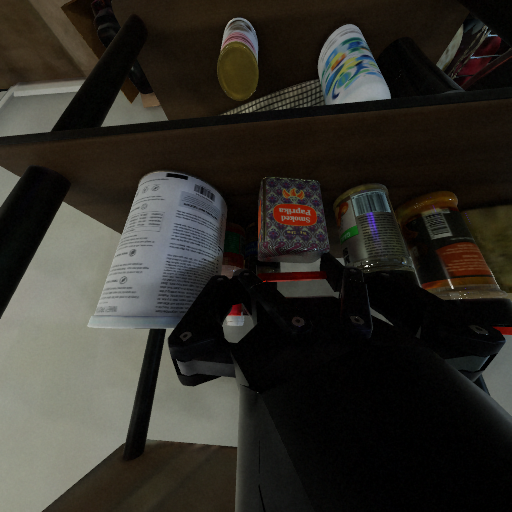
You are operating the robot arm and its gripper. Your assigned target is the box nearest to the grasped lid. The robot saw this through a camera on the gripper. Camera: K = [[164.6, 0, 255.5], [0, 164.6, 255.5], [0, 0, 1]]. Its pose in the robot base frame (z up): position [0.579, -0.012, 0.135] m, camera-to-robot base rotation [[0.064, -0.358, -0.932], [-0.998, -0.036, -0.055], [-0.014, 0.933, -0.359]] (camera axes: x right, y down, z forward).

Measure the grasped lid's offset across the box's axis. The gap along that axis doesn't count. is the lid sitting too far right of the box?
no
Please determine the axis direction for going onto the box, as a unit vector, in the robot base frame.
[0.00, 0.00, -1.00]
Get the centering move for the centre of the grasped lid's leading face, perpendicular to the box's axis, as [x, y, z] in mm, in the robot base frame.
[8.7, -1.8, 0.0]
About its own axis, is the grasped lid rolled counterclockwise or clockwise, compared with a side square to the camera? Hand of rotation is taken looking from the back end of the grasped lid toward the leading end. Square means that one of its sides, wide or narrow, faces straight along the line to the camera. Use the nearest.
clockwise
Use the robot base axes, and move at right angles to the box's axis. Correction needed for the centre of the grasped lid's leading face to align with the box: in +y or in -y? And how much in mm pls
2 mm -y
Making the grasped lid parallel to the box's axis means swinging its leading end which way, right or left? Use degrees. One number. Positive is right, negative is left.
1
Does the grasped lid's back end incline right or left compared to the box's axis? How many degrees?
1° right
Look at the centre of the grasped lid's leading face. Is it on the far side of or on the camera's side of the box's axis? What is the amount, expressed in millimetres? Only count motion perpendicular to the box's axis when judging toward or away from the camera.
Unclear from this view: probably between 3 mm to the far side and 15 mm to the far side. A closer look or another angle would help.
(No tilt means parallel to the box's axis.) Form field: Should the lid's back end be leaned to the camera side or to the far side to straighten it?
The back end should be leaned 11° to the camera side.
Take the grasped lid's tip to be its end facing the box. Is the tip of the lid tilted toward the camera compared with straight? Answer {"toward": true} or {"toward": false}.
{"toward": true}
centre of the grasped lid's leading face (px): [288, 273]
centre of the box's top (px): [291, 255]
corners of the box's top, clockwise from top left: [261, 244], [333, 247], [313, 263], [257, 261]
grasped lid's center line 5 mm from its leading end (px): [288, 279]
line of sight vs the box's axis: 69°
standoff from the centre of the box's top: 17 mm
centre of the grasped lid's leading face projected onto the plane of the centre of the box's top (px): [287, 258]
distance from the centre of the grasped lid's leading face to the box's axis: 9 mm
